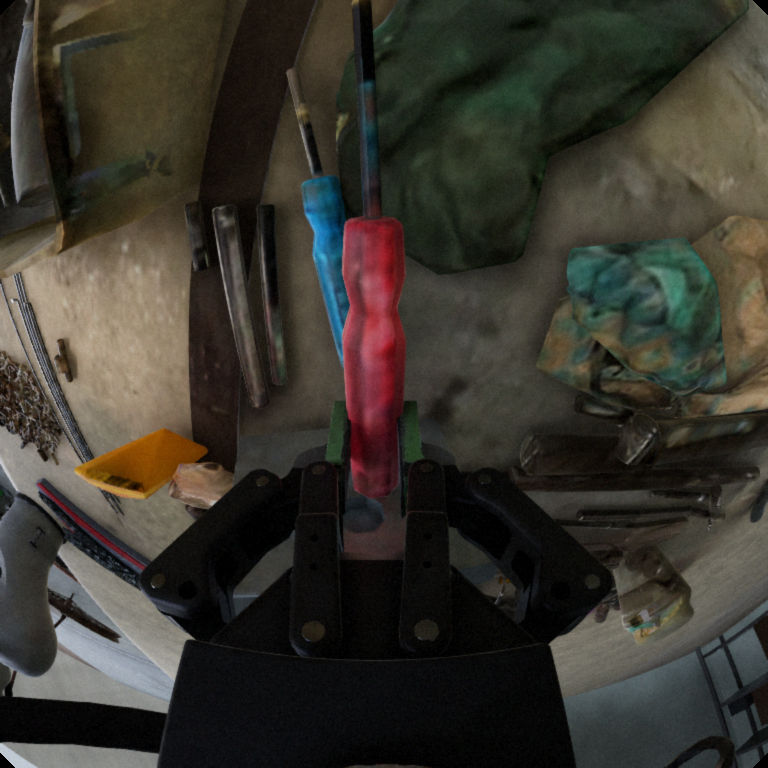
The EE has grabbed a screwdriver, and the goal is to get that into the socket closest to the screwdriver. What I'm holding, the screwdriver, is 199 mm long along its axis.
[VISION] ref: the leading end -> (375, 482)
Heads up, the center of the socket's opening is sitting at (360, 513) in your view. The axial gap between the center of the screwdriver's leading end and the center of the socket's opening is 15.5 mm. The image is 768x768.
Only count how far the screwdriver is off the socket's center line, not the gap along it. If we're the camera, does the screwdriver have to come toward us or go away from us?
toward us
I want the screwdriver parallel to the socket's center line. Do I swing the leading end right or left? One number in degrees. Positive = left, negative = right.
+1
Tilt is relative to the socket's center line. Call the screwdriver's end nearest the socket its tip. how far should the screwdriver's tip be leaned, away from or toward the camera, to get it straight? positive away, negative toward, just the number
-3°
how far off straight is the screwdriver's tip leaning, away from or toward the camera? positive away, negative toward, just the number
+3°
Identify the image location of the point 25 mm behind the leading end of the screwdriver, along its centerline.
(374, 447)
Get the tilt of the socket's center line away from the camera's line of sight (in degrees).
38
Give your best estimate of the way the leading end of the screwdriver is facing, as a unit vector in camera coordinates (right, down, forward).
[0.00, 0.82, 0.57]
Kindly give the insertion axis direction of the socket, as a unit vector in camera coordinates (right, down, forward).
[-0.01, 0.85, 0.53]
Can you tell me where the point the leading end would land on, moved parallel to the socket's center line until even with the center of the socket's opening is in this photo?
(375, 502)
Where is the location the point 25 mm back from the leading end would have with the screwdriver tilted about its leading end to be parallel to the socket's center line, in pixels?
(375, 445)
